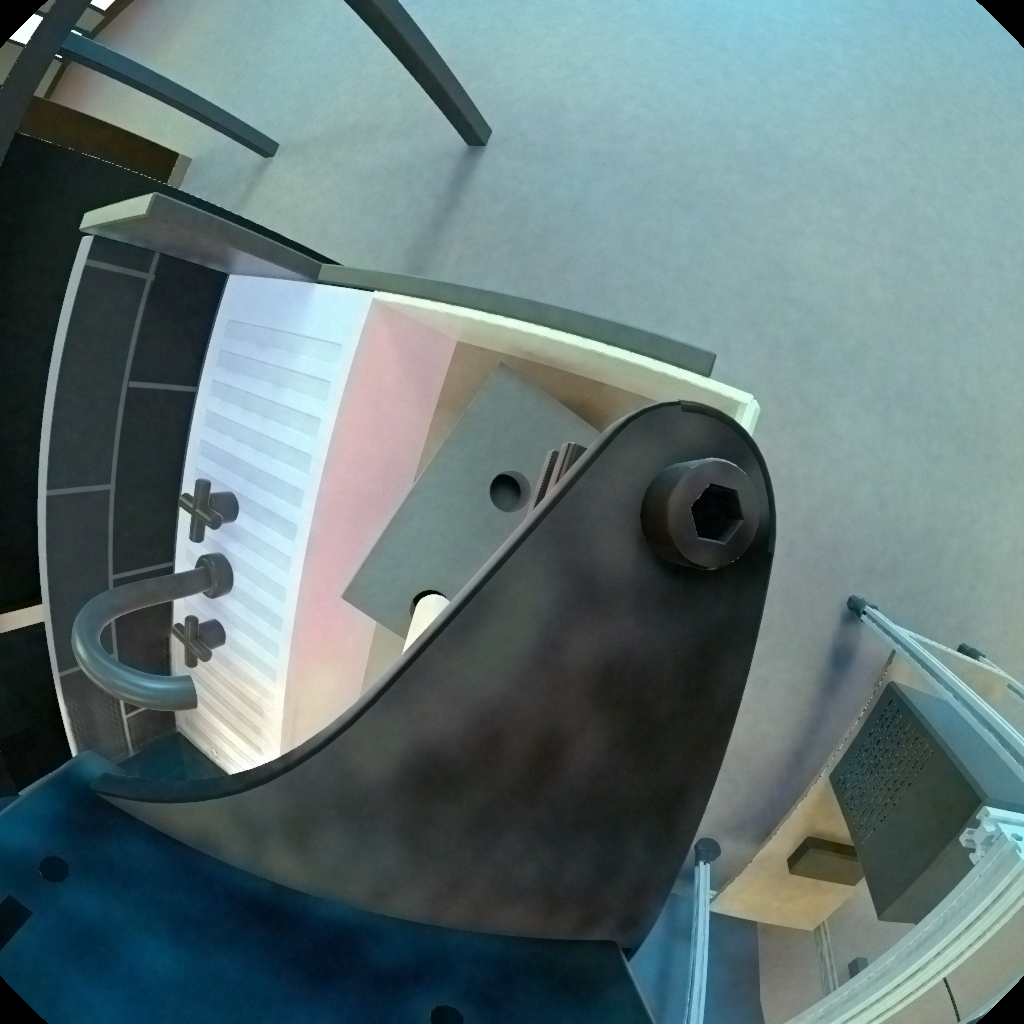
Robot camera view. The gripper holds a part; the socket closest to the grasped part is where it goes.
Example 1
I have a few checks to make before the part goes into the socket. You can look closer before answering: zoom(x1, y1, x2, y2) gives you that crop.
zoom(370, 530, 480, 640)
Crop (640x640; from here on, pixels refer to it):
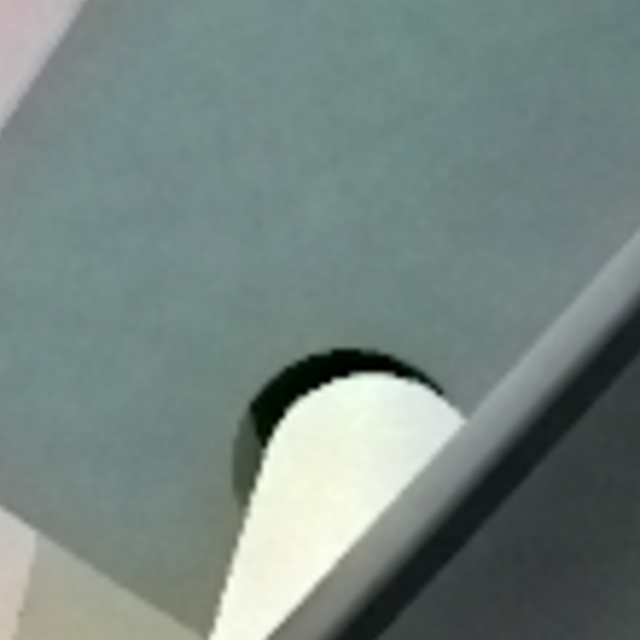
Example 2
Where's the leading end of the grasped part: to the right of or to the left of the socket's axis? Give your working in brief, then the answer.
Leading end at [373, 482], socket at [351, 467]
Gap along the axis ≈ 23.5 mm
Pushed straight in, it lands at [376, 411]
Its miss has a component of 26.8 px to the right
Scale that way ≈ 13.21 px/mm
Offset = 26.8 / 13.21 = 2.0 mm
Answer: right
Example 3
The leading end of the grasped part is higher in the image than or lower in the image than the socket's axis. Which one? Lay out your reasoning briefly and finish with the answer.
Leading end at [373, 482], socket at [351, 467]
Gap along the axis ≈ 23.5 mm
Pushed straight in, it lands at [376, 411]
Its miss has a component of 55.9 px toward the top of the picture
Scale that way ≈ 12.89 px/mm
Offset = 55.9 / 12.89 = 4.3 mm
Answer: higher
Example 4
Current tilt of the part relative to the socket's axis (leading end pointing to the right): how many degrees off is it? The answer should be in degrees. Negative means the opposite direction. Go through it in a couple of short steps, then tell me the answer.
Leading end at [373, 482]
10 mm back along its center line: [370, 516]
If it were straight, that would be at [372, 518]
The difference has a component of 1.5 px to the left
At about 15.71 px/mm, that's 1.5 / 15.71 = 0.1 mm
Its rear end leans asin(0.1 / 10) = 1° that way, so its leading end points to the right
Answer: 1
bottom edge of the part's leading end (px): [377, 590]
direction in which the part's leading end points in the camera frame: [-0.14, -0.01, 0.99]
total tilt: 1°
